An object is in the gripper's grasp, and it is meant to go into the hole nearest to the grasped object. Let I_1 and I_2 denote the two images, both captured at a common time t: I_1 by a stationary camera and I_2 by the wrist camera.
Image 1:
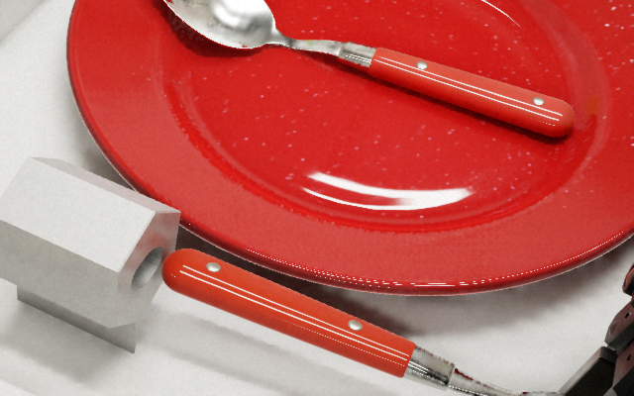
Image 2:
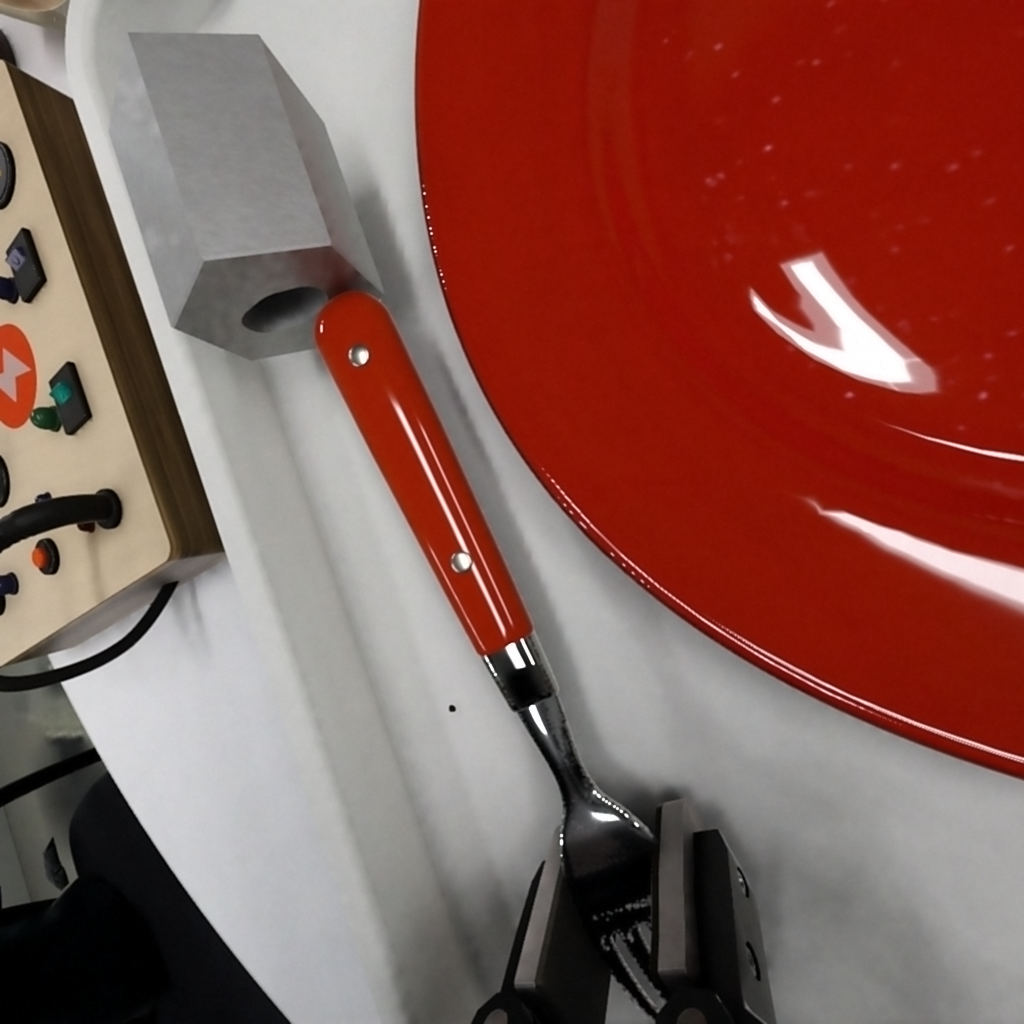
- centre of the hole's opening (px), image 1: (147, 269)
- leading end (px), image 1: (163, 261)
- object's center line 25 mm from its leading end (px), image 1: (232, 289)
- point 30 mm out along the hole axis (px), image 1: (228, 305)
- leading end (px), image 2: (338, 298)
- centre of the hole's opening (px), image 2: (285, 310)
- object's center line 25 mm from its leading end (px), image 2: (384, 394)
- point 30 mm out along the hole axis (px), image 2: (327, 433)
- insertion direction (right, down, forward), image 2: [-0.34, -0.94, 0.07]
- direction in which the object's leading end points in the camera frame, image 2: [-0.44, -0.90, 0.05]
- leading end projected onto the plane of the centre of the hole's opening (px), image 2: (337, 297)
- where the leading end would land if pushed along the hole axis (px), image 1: (162, 261)

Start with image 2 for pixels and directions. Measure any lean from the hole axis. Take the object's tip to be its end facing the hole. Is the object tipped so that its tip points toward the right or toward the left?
Its tip points toward the left.

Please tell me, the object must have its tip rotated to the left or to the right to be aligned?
To the right.
